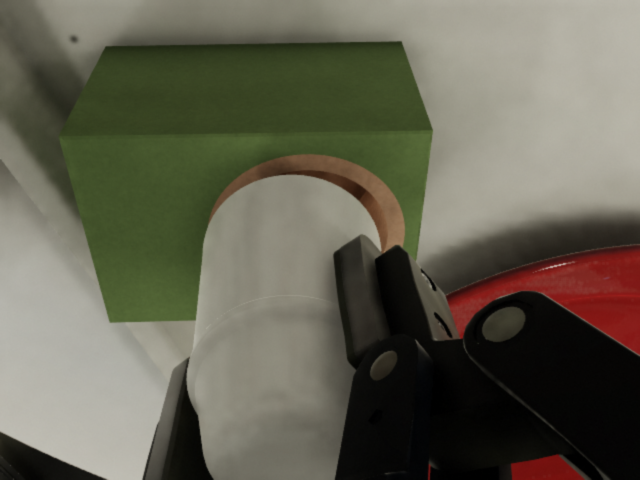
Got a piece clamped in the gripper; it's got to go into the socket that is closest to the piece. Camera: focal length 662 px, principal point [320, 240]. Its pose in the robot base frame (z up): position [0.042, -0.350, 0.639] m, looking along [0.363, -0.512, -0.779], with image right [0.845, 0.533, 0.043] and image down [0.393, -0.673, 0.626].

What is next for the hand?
Swing the piece's back end 8.8° away from the camera, pivoting on its leading end. Shift the piece 4 mm right and 9 mm away from the camera. Then push it straight in.
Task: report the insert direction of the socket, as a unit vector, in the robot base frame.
[0.00, 0.00, -1.00]
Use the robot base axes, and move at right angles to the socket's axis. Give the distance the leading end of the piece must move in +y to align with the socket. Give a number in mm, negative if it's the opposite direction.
-6
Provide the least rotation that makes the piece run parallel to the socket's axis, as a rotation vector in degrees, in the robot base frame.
[7, 6, 0]
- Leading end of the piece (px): [292, 254]
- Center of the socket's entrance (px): [306, 238]
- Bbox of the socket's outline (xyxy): [225, 170, 387, 297]
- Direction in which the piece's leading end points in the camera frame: [-0.02, -0.50, 0.87]
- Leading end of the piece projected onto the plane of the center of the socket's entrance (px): [291, 213]
